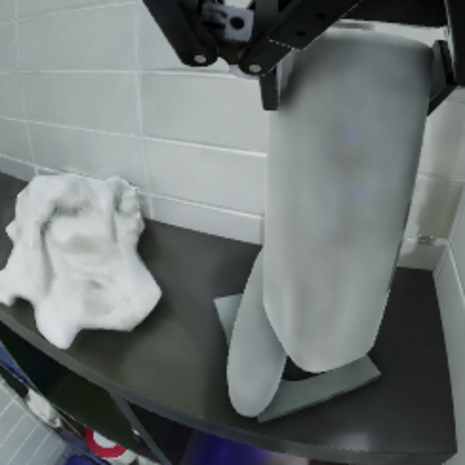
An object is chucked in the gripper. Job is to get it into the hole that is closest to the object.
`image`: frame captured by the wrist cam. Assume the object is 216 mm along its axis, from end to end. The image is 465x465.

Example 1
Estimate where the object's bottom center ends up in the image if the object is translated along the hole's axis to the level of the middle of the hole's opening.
(310, 355)

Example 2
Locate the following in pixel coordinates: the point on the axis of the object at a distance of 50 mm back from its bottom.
(323, 271)

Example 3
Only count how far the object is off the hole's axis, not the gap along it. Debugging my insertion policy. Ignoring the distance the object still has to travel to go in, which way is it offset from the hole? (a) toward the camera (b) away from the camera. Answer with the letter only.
a

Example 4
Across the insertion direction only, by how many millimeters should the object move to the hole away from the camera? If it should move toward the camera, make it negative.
+17.9 mm

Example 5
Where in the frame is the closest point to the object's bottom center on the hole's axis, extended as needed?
(299, 305)

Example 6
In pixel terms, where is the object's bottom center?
(315, 326)

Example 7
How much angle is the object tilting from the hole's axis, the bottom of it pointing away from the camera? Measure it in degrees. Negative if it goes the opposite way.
-4

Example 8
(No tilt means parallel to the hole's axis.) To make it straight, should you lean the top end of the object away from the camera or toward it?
toward

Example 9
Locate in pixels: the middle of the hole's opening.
(296, 335)

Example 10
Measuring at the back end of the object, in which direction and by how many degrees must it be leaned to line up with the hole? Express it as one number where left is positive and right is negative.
-2°
